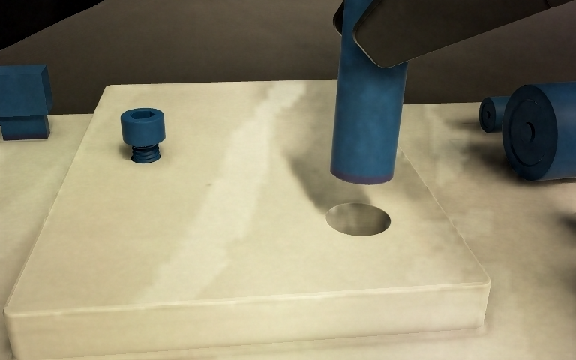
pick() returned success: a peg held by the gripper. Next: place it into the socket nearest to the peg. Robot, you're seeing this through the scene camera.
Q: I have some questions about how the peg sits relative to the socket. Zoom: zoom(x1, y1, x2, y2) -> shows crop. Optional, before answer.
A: zoom(170, 40, 430, 300)
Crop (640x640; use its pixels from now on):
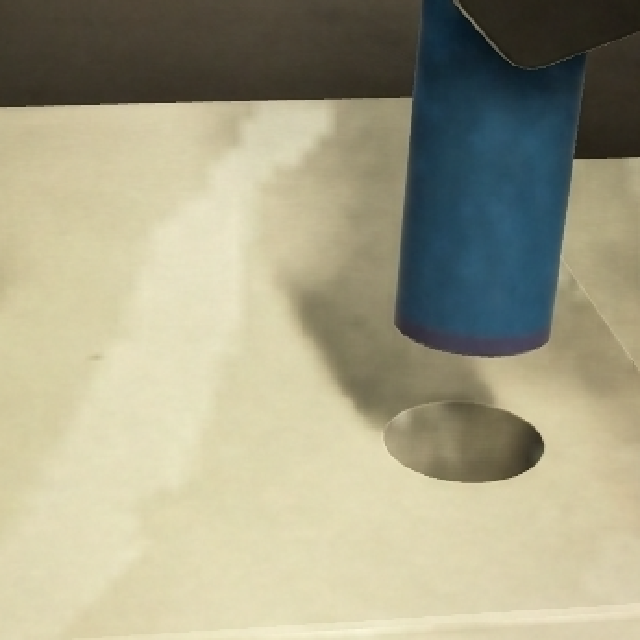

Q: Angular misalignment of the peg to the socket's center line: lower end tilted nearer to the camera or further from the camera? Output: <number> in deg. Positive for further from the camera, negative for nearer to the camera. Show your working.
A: Lower end at x=471, y=330
20 mm back along its center line: x=492, y=138
If it were straight, that would be at x=484, y=144
The difference has a component of 8.1 px further from the camera
At about 3.39 px/mm, that's 8.1 / 3.39 = 2.4 mm
Its back end leans asin(2.4 / 20) = 7° that way, so its lower end points nearer to the camera
Answer: -7

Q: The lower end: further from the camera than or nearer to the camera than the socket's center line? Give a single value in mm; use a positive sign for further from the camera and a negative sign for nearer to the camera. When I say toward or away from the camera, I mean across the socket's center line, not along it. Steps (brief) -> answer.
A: Lower end at x=471, y=330, socket at x=463, y=439
Gap along the axis ≈ 13.1 mm
Pushed straight in, it lands at x=463, y=441
Its miss has a component of 1.9 px nearer to the camera
Scale that way ≈ 4.74 px/mm
Offset = 1.9 / 4.74 = 0.4 mm
Answer: -0.4
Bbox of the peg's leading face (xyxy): [393, 305, 550, 358]
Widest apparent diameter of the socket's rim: 159 px
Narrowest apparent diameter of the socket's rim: 79 px
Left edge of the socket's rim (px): x=383, y=433
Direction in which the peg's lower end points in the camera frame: [-0.06, 0.94, 0.35]
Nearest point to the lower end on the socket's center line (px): x=471, y=328
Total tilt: 7 degrees
